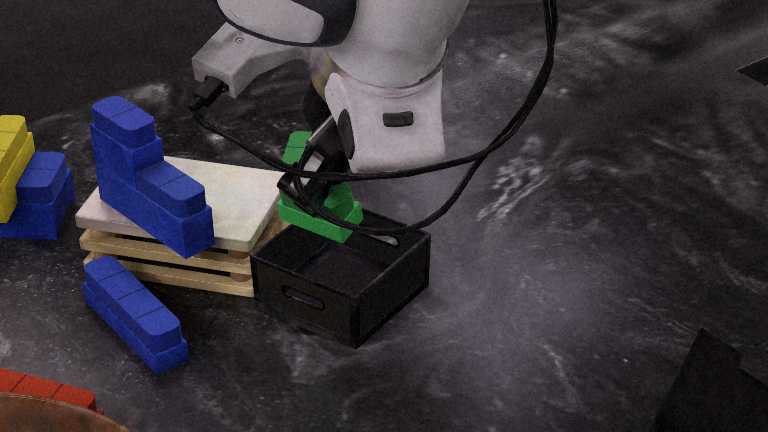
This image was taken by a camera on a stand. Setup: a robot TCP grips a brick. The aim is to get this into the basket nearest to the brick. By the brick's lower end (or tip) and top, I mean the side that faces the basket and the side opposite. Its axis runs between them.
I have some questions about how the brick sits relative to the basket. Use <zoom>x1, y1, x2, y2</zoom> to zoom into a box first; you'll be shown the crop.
<zoom>190, 22, 600, 432</zoom>
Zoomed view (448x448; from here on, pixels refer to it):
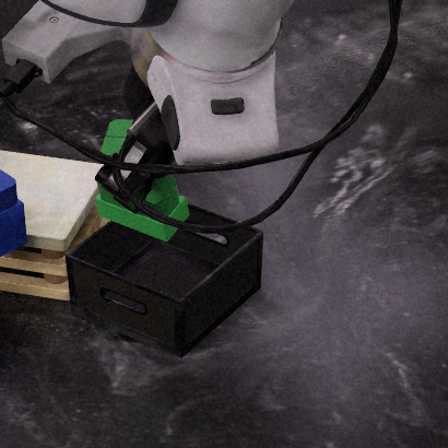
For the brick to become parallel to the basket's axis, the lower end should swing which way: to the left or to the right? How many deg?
Left, 8°
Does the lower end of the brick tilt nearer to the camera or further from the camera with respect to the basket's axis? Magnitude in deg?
Further, 12°
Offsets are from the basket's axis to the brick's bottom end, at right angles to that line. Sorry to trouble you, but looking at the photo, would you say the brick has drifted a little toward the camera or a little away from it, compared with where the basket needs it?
toward
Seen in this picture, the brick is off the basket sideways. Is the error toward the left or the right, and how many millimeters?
Toward the left, 15 mm
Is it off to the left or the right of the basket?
left
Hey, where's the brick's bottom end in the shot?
(144, 215)
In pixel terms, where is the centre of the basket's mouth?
(165, 243)
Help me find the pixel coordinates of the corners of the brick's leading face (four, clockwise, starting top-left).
(121, 189), (190, 214), (167, 242), (98, 215)
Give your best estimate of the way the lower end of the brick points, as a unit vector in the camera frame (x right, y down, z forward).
[0.14, 0.69, 0.71]
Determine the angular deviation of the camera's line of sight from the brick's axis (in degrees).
45°
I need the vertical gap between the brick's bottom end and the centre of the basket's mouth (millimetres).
37 mm
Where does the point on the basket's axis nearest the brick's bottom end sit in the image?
(163, 202)
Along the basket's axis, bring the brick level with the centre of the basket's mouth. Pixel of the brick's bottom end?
(146, 255)
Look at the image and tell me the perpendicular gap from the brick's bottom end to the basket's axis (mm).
22 mm
